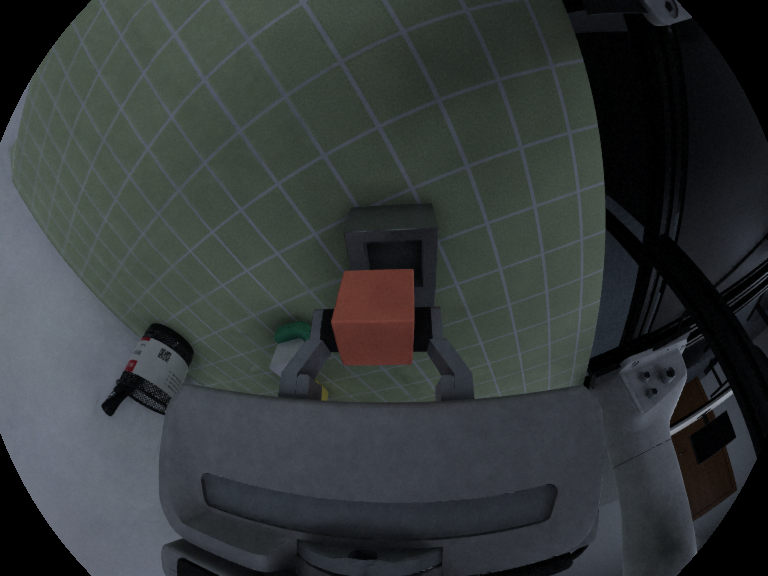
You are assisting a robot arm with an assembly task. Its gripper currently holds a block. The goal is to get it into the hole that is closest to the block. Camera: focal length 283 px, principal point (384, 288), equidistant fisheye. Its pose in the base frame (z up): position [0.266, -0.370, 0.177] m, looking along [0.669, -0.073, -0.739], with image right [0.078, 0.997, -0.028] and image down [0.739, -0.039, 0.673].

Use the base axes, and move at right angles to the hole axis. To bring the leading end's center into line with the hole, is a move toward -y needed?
No

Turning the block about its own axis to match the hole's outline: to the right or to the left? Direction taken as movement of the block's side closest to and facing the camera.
Left

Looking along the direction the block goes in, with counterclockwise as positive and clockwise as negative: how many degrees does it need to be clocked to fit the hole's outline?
2°
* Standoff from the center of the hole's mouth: 34.2 mm

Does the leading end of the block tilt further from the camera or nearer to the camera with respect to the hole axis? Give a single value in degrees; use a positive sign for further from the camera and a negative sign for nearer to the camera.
-1

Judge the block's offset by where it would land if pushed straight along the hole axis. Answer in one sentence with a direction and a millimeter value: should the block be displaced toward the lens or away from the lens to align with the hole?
It should be displaced 7.0 mm away from the lens.

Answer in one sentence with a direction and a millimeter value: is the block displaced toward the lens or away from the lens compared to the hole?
It is displaced 7.0 mm toward the lens.

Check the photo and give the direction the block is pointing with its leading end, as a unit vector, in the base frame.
[-0.02, 0.01, -1.00]

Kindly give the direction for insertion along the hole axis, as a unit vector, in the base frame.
[0.00, 0.00, -1.00]
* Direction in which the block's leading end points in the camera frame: [0.04, -0.69, 0.72]

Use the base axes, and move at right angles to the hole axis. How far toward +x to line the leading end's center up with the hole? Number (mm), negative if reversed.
+7.7
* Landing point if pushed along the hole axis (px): (382, 256)
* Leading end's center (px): (380, 294)
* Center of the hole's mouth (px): (394, 265)
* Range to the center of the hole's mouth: 18.1 cm

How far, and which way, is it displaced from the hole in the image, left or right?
7.9 mm left

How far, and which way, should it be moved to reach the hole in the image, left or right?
7.9 mm right
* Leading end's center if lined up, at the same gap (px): (394, 304)
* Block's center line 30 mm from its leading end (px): (377, 340)
